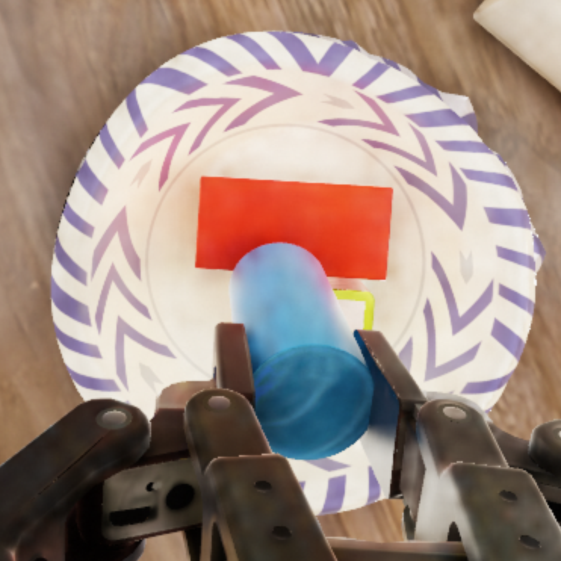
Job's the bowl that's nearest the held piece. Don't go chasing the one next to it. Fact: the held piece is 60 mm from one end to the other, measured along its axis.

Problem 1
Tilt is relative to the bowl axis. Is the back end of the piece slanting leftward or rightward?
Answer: It slants rightward.

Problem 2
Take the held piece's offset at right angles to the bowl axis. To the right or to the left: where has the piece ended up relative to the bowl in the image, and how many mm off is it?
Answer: To the left, 2.8 mm

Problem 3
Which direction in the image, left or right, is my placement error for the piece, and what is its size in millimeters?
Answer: Left, 2.8 mm

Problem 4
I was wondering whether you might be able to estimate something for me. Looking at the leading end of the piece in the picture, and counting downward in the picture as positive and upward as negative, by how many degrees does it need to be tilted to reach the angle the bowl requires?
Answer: +14°

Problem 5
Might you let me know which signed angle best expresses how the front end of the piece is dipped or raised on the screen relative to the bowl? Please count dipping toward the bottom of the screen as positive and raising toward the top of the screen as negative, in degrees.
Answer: -14°

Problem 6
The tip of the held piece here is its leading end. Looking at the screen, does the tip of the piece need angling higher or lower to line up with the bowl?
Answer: Lower
